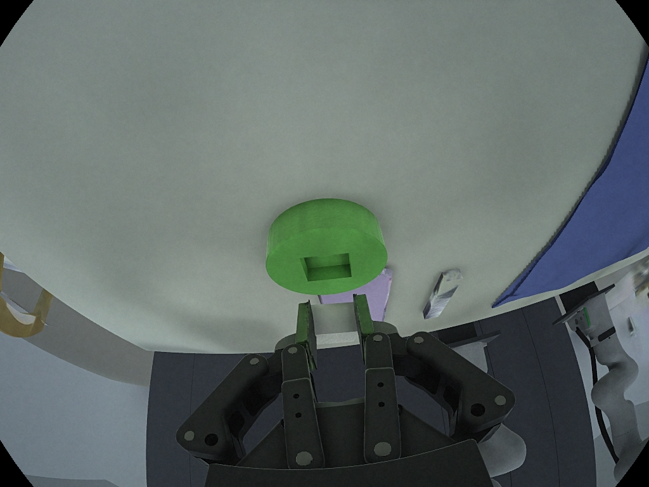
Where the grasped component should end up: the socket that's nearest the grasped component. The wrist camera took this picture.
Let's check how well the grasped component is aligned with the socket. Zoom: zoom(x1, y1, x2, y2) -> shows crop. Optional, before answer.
zoom(270, 240, 400, 370)
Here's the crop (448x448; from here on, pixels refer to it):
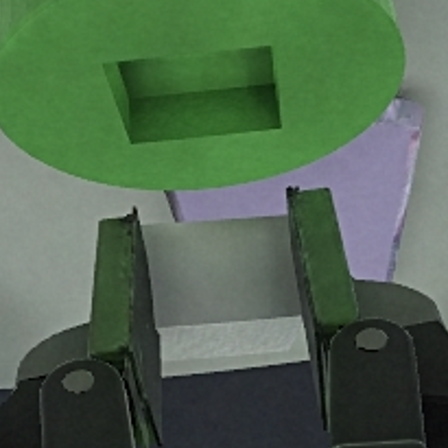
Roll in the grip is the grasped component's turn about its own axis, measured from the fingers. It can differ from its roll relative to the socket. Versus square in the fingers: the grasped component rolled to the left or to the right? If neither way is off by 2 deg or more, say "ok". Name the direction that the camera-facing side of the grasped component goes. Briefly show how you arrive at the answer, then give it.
Across its leading end, its midline runs from [138, 249] to [283, 239]
Square in the fingers, that would run from [138, 253] to [284, 235]
So it's rolled about 10° to the right
Answer: right
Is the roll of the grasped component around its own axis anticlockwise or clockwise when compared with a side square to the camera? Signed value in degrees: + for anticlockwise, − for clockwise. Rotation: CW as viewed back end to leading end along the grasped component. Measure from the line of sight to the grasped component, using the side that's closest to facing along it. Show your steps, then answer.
Across its leading end, its midline runs from [138, 249] to [283, 239]
Square to the camera, that would run from [138, 252] to [284, 236]
So it's rolled about 7° clockwise
Answer: -7
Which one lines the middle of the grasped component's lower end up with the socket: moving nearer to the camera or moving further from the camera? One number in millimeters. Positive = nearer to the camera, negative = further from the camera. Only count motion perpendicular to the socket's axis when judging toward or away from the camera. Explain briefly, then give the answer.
Leading end at [211, 245], socket at [197, 98]
Gap along the axis ≈ 29.5 mm
Pushed straight in, it lands at [199, 120]
Its miss has a component of 22.3 px further from the camera
Scale that way ≈ 2.41 px/mm
Offset = 22.3 / 2.41 = 9.3 mm
Answer: 9.3
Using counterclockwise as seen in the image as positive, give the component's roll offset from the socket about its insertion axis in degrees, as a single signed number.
-8
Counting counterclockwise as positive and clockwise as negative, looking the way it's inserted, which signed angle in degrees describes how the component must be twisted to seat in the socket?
8°
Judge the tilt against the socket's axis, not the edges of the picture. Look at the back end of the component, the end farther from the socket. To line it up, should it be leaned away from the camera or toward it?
Toward it
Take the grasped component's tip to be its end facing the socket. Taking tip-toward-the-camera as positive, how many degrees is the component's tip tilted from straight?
3 degrees
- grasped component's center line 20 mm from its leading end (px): [222, 339]
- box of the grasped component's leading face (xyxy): [137, 213, 294, 271]
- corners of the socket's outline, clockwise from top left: [102, 63], [281, 44], [280, 128], [125, 144]
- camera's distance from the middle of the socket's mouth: 19.0 cm
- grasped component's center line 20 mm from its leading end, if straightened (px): [220, 338]
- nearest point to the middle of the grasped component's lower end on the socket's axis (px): [209, 226]
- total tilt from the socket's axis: 3 deg
